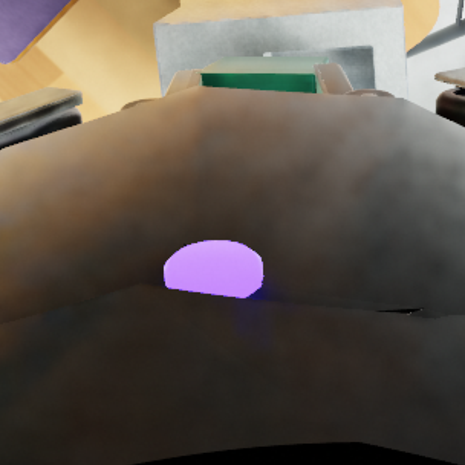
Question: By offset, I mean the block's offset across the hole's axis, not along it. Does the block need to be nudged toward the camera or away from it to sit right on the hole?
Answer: Toward it
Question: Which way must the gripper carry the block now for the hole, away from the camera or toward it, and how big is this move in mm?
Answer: Toward the camera, 3.8 mm.
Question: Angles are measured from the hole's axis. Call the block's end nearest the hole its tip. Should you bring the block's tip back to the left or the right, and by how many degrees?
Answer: The left, 5.0°
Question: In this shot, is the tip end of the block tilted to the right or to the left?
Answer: It's tilted to the right.
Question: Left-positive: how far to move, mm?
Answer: -11.7 mm
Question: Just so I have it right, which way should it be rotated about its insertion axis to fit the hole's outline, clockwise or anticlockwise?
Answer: Anticlockwise
